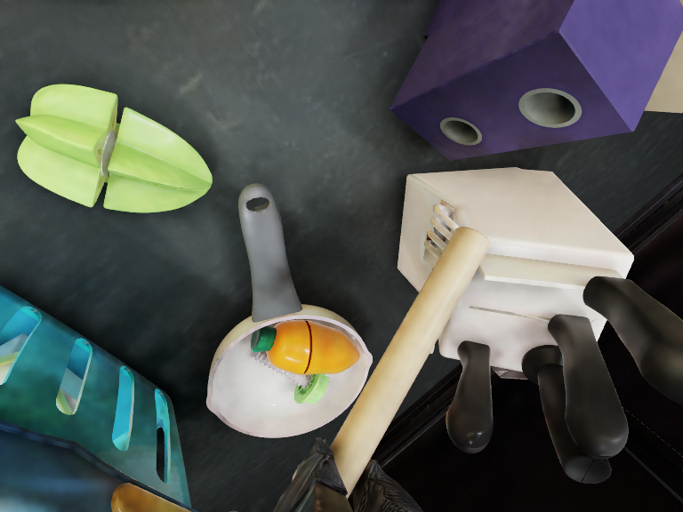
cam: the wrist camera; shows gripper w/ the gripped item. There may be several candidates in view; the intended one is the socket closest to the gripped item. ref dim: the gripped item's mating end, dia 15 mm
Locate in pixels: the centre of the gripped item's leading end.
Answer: [474, 234]
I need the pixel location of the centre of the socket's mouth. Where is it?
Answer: [548, 109]
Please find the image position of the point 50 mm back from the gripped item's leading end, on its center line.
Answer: [413, 343]
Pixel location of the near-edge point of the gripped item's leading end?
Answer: [476, 229]
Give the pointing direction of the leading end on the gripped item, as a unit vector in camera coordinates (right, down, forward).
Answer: [0.51, -0.85, 0.10]
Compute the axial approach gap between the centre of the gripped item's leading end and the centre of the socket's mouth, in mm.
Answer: 57 mm
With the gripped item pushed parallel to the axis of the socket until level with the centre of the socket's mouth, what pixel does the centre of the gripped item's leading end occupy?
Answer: [534, 115]
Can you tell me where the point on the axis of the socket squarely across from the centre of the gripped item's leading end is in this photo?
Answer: [485, 234]
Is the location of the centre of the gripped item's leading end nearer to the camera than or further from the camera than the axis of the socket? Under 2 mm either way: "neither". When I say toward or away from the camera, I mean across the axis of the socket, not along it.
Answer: further
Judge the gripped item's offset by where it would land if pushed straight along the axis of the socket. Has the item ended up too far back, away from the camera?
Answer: Yes
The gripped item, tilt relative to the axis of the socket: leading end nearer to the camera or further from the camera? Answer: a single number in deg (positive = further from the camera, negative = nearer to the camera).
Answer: 3
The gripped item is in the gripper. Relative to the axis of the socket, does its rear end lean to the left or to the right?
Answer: left
